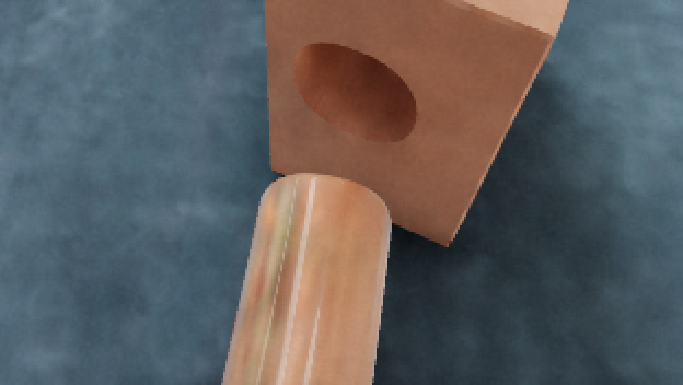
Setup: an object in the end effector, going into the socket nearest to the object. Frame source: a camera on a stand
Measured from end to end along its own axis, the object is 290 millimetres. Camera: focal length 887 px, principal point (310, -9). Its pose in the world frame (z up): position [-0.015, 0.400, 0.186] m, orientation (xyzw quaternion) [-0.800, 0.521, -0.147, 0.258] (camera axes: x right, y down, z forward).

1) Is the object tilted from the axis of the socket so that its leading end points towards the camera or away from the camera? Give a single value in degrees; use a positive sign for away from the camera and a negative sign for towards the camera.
6
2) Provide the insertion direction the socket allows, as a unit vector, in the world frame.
[1.00, 0.00, 0.00]
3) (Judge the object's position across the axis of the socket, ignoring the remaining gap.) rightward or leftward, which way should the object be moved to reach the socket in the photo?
leftward
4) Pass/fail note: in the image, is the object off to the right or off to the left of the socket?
Off to the right
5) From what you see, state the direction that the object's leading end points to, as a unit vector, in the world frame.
[0.96, 0.26, -0.06]
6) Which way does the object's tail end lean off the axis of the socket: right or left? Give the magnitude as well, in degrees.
Right, 14°
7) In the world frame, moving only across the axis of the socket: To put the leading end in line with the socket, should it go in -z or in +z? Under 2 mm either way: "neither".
+z
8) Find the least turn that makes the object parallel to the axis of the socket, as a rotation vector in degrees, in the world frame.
[0, -3, -15]
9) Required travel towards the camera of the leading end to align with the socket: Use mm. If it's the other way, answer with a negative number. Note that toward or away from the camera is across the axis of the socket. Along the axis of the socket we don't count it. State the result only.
3.2
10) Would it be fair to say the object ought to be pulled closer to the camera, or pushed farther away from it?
pulled
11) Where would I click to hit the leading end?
(326, 209)
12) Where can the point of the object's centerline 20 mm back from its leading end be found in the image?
(305, 335)
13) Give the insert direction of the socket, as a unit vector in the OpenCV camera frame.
[0.41, -0.76, 0.50]
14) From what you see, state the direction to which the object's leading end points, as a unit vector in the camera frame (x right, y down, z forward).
[0.17, -0.78, 0.60]
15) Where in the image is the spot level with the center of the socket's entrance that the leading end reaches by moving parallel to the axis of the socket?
(371, 113)
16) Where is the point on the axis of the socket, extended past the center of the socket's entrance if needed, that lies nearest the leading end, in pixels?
(307, 192)
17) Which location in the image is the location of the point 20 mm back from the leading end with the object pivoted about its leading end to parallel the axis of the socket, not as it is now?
(272, 327)
